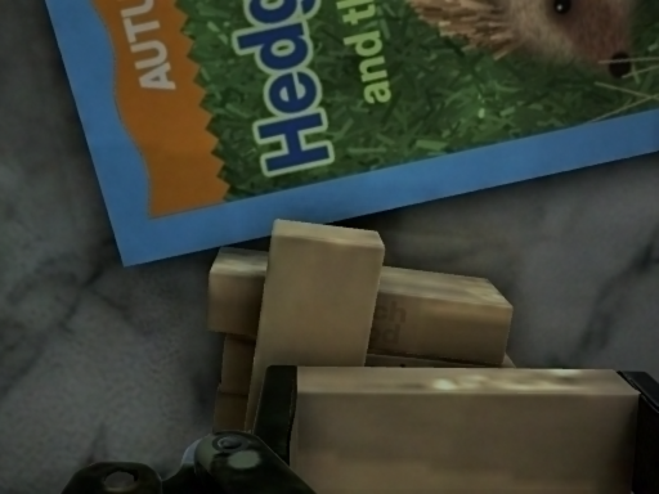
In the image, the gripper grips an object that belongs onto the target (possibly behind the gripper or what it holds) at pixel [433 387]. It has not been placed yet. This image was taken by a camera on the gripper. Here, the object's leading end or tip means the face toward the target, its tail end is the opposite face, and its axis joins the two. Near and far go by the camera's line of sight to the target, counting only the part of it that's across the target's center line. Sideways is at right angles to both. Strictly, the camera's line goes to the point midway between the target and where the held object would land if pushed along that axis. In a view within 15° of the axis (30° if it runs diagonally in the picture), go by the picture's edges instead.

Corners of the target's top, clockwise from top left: (355, 351), (520, 368), (509, 421), (347, 406)
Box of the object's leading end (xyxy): [281, 365, 613, 471]
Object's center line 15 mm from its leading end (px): (458, 448)
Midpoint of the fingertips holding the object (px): (447, 391)
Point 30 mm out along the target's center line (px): (459, 449)
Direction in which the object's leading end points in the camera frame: [-0.01, -0.17, 0.99]
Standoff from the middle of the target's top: 17 mm
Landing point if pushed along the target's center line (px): (432, 386)

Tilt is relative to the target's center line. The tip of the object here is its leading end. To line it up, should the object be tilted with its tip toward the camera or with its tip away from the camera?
Tilt it 4° with its tip toward the camera.

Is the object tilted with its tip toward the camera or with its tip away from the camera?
It's tilted 4° with its tip away from the camera.

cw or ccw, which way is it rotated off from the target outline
ccw

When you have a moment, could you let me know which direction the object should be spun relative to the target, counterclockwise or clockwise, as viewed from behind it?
Clockwise
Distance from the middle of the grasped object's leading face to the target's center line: 0 mm
